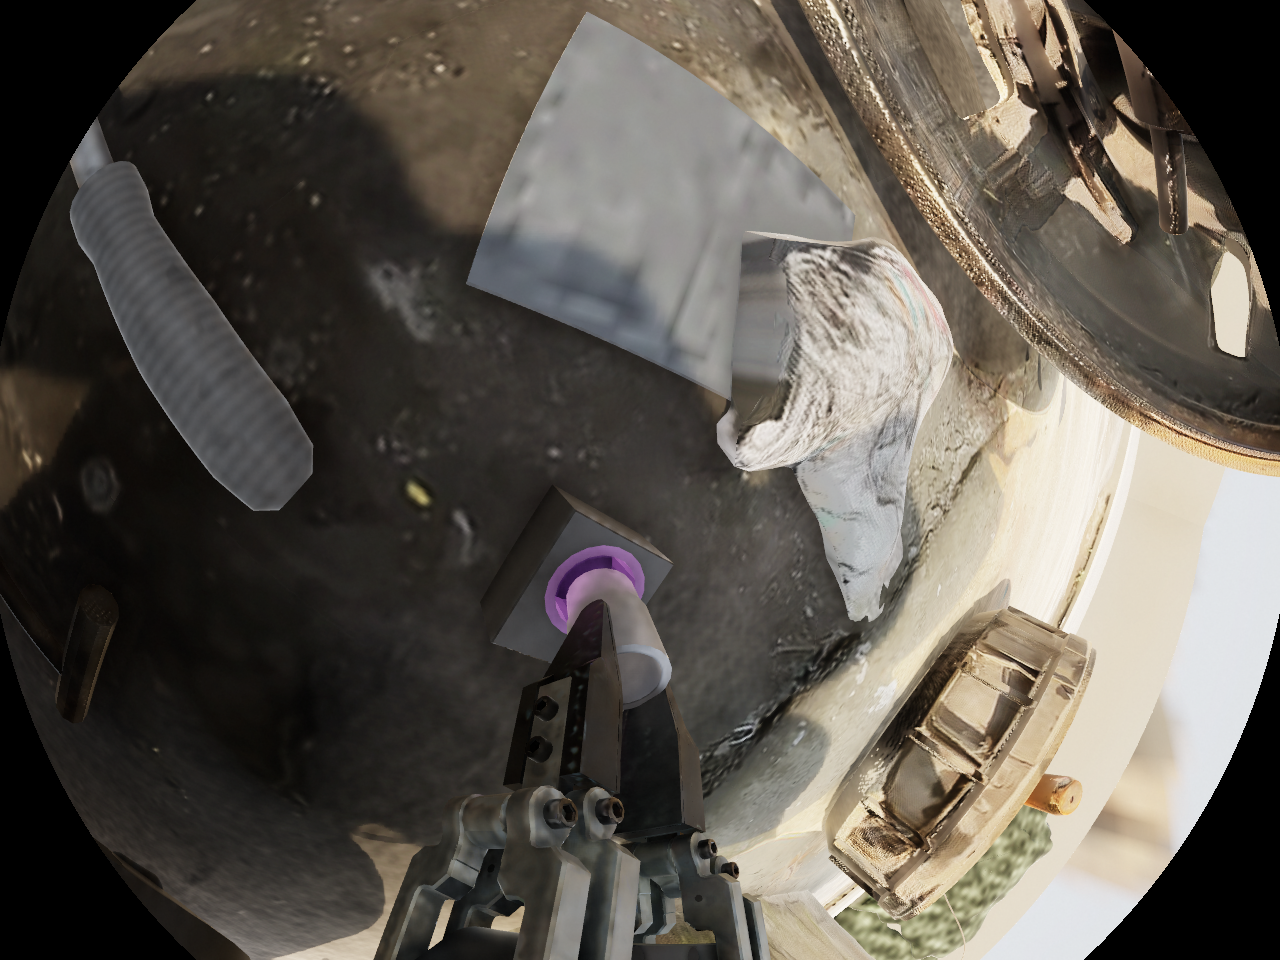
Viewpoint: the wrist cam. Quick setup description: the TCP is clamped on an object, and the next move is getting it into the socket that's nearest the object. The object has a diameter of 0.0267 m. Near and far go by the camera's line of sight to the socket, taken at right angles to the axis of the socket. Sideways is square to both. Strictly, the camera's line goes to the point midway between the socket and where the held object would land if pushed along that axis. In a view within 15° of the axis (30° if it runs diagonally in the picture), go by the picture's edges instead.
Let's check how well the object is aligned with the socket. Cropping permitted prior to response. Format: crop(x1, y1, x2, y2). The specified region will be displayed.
crop(490, 460, 720, 690)
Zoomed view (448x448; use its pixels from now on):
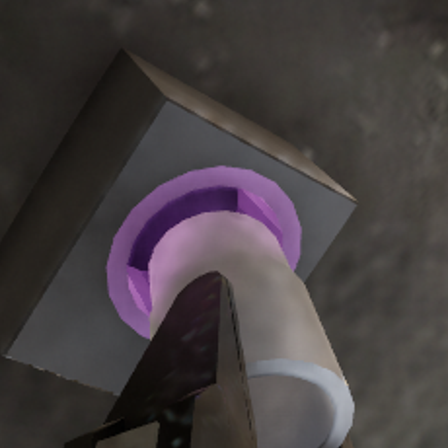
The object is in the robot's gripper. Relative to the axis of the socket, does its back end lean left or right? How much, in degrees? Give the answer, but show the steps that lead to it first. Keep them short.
Leading end at [215, 267]
30 mm back along its center line: [248, 381]
If it were straight, that would be at [287, 363]
The difference has a component of 41.8 px left
At about 6.6 px/mm, that's 41.8 / 6.6 = 6.3 mm
Its back end leans asin(6.3 / 30) = 12° that way, so its leading end points right
So: Left, 12 degrees
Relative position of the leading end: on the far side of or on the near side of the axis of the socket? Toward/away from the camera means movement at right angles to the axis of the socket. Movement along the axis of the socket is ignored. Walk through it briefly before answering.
Leading end at [215, 267], socket at [207, 261]
Gap along the axis ≈ 6.9 mm
Pushed straight in, it lands at [202, 249]
Its miss has a component of 12.9 px to the near side
Scale that way ≈ 4.34 px/mm
Offset = 12.9 / 4.34 = 3.0 mm
So: Near side
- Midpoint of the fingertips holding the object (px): [258, 329]
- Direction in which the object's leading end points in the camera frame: [-0.24, -0.36, 0.90]
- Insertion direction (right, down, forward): [-0.43, -0.28, 0.86]
